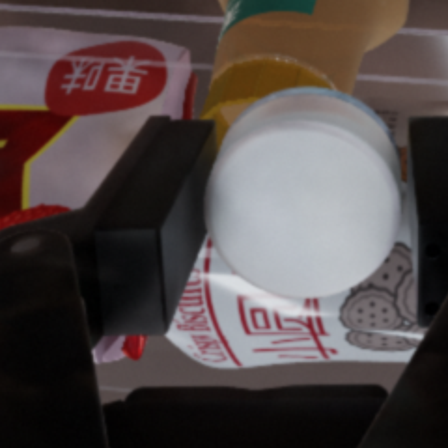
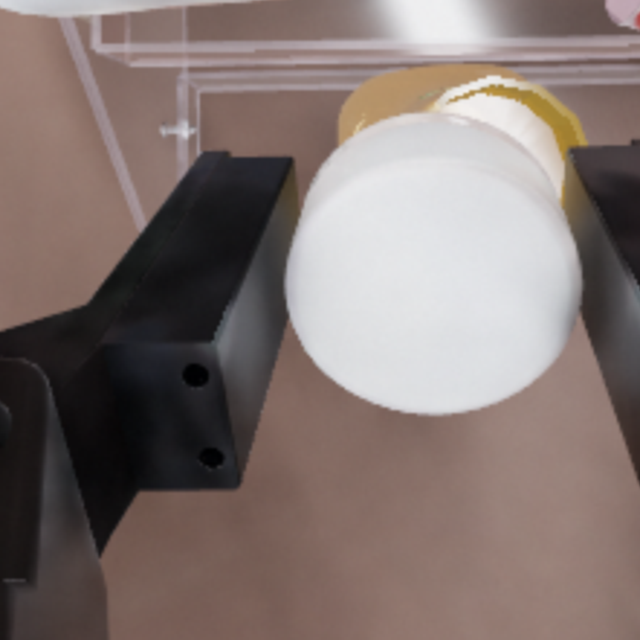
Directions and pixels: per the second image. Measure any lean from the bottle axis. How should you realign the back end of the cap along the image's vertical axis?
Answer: Tilt it up
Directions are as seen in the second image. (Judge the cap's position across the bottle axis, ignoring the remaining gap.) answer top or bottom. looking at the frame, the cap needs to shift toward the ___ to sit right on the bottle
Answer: top
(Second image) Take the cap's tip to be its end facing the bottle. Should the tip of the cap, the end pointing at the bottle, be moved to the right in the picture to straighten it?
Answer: No
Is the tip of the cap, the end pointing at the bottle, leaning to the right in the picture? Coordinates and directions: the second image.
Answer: Yes
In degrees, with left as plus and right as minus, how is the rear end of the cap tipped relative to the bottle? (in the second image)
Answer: +5°
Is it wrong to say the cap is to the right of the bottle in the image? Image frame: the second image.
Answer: Yes
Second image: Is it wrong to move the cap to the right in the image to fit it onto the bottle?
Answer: No
